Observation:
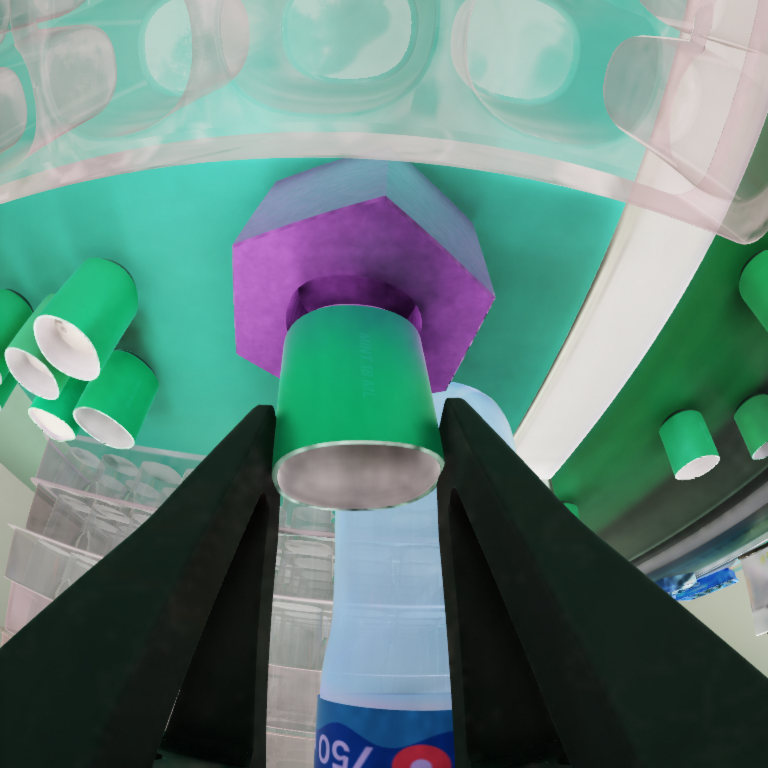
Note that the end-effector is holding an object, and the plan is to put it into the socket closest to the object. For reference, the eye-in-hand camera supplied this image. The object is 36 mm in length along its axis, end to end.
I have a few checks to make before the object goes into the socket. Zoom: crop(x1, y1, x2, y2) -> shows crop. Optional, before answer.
crop(190, 260, 490, 560)
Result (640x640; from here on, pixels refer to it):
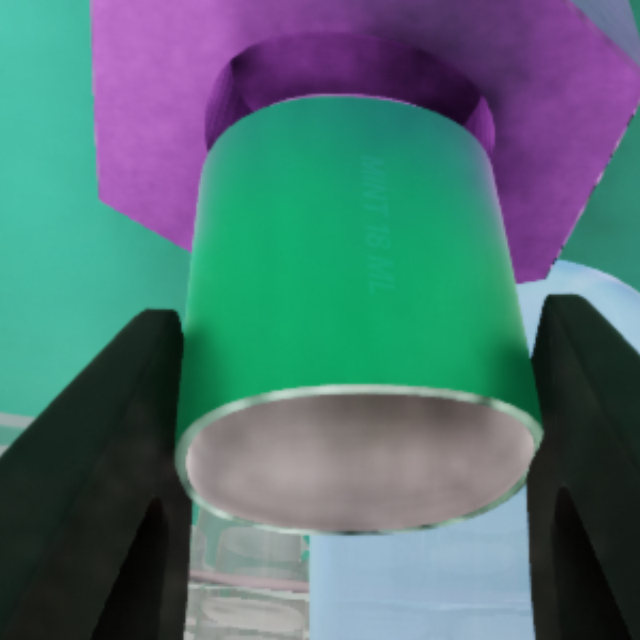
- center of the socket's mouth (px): x=347, y=144
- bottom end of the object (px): x=344, y=172
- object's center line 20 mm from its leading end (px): x=351, y=323
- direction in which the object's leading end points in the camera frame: [-0.08, -0.77, 0.63]
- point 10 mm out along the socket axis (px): x=338, y=210
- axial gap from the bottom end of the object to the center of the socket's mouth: 2.7 mm
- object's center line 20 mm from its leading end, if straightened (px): x=325, y=321
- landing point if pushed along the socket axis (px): x=347, y=155
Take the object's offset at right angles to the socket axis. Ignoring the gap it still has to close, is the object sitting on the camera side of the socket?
No
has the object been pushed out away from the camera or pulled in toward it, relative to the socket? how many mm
pushed out away from the camera, 1.6 mm
